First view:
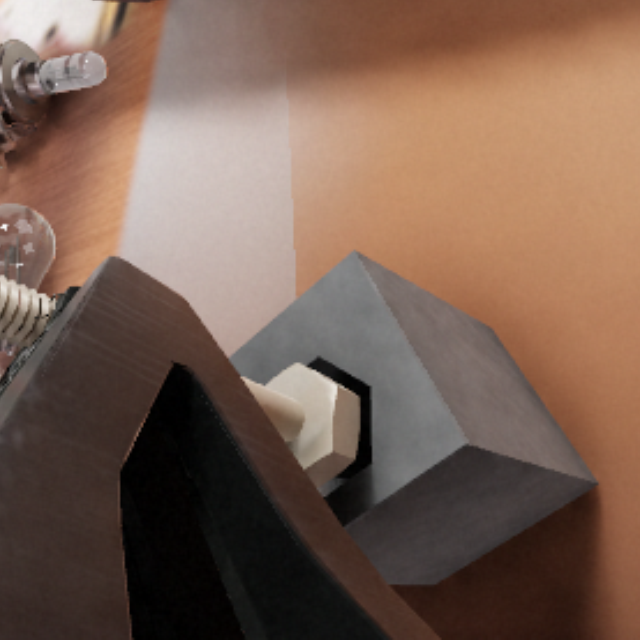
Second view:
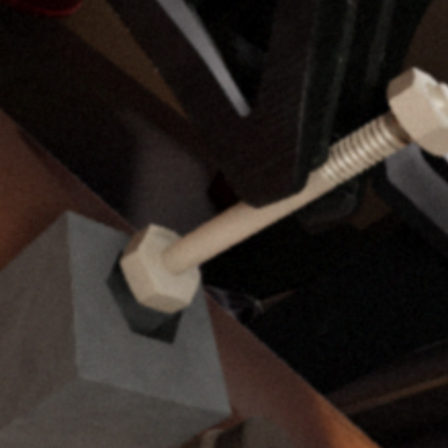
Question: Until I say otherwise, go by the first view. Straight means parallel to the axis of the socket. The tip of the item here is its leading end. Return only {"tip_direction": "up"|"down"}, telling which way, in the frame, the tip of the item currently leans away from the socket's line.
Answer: {"tip_direction": "down"}

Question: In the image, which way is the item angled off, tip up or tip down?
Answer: Tip down

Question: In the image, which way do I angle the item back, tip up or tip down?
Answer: Tip up

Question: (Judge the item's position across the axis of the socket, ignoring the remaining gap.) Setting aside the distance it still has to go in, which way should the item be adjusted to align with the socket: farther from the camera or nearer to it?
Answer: Farther

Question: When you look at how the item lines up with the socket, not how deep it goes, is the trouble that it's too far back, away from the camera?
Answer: No

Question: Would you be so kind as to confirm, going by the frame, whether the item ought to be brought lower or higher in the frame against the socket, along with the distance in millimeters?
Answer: Higher, 1 mm

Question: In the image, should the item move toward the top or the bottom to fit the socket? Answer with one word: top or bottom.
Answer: top

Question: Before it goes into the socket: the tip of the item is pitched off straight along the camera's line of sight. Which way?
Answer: Toward the lens
